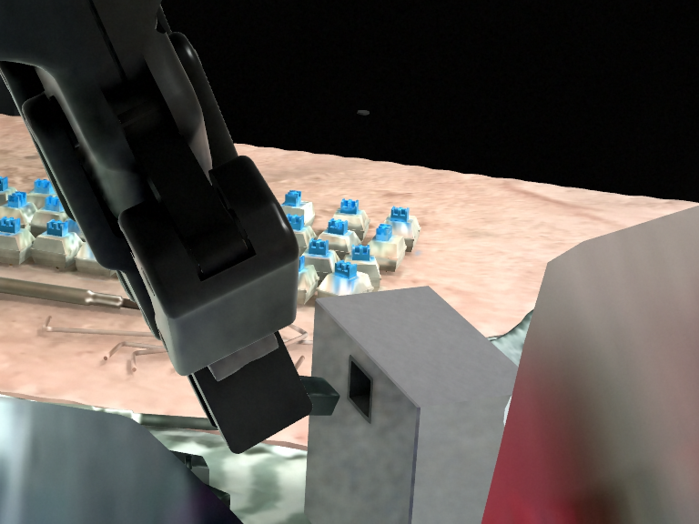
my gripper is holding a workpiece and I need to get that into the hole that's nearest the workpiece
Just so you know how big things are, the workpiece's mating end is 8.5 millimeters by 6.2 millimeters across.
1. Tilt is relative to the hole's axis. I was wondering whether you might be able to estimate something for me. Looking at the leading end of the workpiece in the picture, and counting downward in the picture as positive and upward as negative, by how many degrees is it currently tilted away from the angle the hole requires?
+11.7°
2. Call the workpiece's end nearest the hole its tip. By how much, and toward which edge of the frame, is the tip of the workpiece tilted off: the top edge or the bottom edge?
11.7° toward the bottom edge
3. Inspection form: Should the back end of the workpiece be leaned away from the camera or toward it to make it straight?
The back end should be leaned 7.7° away from the camera.
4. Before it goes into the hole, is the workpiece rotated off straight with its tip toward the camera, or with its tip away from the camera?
It's rotated with its tip away from the camera.
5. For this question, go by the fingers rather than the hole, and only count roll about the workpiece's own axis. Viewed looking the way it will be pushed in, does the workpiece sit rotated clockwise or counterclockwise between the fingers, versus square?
clockwise
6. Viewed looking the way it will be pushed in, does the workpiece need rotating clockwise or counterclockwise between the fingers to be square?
counterclockwise
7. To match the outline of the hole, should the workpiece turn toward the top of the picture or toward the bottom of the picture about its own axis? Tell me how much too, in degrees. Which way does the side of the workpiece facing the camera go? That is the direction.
up, 14.8°
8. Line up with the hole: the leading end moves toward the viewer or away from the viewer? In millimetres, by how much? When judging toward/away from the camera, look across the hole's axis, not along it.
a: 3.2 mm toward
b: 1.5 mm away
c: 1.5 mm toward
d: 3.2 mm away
d
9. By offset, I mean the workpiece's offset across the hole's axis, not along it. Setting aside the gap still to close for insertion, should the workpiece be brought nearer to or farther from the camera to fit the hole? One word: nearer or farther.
farther
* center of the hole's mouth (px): (359, 389)
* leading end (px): (333, 399)
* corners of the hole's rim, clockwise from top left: (351, 359), (371, 381), (368, 419), (349, 396)
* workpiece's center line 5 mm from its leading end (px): (315, 398)
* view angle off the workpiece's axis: 62.0°
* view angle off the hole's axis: 68.1°
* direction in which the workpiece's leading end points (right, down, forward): [0.87, 0.12, 0.47]
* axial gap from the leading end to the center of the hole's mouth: 8.4 mm
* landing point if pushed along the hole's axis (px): (365, 395)
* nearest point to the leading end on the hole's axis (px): (327, 393)
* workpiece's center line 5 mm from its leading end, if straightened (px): (314, 402)
